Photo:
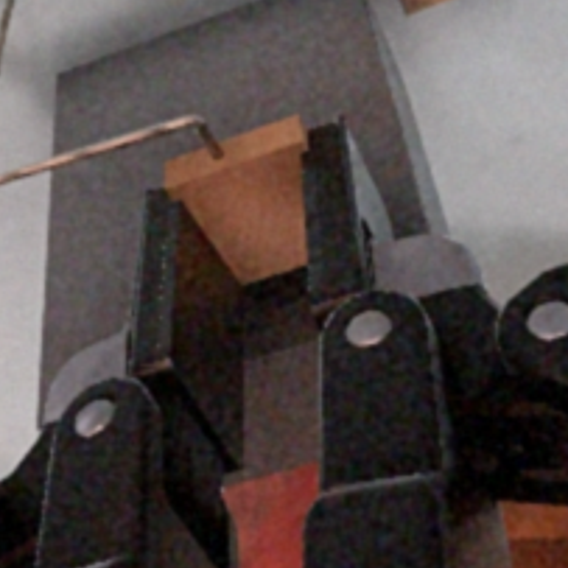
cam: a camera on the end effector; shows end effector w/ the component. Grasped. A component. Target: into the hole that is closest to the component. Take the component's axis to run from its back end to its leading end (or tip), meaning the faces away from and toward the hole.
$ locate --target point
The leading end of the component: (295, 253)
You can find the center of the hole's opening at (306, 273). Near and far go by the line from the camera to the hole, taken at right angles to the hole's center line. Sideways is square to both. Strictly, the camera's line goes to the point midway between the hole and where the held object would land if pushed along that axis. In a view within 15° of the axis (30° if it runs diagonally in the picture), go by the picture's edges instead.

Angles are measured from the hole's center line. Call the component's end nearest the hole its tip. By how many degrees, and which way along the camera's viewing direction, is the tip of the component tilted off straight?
5° toward the camera

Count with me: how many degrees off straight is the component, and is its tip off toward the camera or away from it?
5 degrees, toward the camera.

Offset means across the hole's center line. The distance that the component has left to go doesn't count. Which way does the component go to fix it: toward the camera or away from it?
Toward the camera, 2 mm.

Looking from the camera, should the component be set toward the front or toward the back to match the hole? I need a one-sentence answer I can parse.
It should be set toward the front.
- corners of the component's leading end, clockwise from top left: (233, 260), (356, 218), (362, 246), (234, 287)
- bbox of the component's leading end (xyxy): [233, 218, 362, 287]
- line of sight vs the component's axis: 43 deg
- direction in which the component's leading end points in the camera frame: [0.38, 0.71, 0.59]
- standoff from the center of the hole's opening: 3 mm
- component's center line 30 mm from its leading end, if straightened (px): (221, 137)
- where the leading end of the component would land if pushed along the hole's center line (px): (303, 264)
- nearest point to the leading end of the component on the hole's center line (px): (299, 262)
